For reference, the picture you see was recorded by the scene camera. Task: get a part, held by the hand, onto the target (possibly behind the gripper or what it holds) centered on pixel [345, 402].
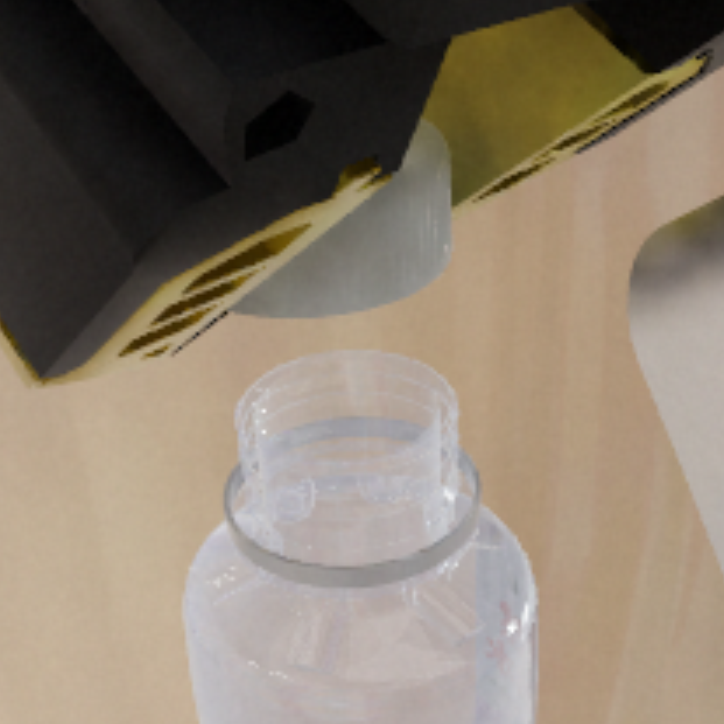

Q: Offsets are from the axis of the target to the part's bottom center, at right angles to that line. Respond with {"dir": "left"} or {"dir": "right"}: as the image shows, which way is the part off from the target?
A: {"dir": "left"}

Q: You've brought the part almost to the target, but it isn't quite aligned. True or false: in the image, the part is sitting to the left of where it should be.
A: True

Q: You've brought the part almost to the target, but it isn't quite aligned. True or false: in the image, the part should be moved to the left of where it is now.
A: False

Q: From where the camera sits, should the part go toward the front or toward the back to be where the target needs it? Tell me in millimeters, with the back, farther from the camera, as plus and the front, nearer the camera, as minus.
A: -4.5 mm

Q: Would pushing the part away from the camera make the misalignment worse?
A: Yes
